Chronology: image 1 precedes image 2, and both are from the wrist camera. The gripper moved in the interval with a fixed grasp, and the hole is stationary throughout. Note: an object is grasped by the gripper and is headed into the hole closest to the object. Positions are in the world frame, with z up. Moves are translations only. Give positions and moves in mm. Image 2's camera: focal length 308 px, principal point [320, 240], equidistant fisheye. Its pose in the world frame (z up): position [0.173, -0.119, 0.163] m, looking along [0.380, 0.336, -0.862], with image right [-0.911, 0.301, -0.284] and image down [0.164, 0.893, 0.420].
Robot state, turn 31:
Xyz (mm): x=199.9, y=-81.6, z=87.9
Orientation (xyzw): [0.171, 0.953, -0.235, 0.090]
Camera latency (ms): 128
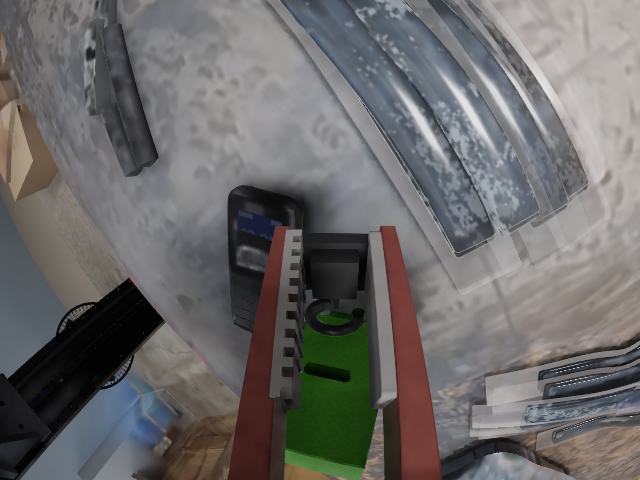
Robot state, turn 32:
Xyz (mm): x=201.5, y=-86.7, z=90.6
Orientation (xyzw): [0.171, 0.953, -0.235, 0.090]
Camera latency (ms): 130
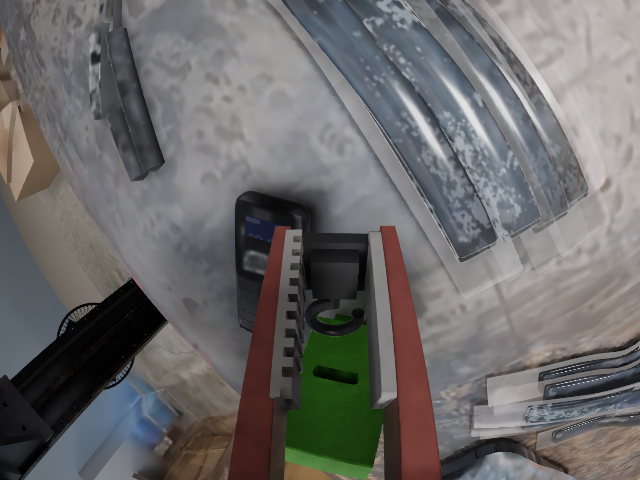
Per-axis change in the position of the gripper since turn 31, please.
x=1.6, y=-5.1, z=2.7
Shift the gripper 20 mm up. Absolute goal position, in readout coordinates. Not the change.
x=201.5, y=-86.7, z=110.6
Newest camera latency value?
130 ms
